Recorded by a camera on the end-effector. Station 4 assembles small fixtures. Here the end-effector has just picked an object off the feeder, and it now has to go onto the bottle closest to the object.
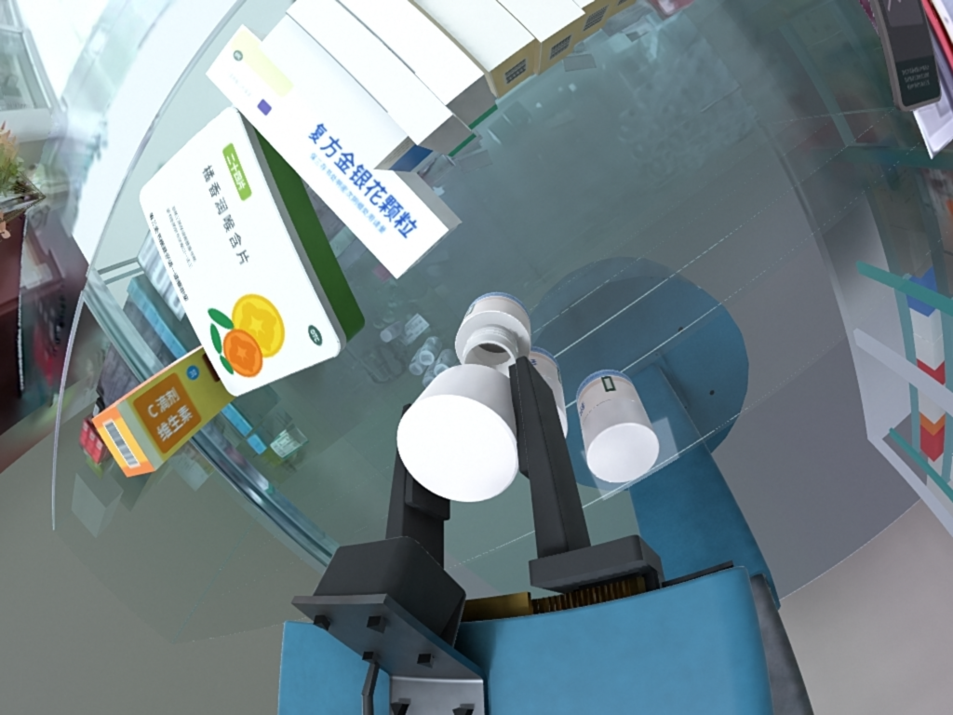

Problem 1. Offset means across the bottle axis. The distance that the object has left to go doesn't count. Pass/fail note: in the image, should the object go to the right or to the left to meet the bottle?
To the right
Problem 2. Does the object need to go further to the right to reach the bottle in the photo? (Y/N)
Y
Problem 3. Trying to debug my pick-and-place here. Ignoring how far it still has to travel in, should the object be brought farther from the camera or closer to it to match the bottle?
Farther
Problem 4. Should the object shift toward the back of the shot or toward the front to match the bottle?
Toward the back
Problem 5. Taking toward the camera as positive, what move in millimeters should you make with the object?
-3.2 mm
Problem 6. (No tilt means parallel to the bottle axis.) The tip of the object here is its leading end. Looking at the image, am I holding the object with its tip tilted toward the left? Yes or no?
No
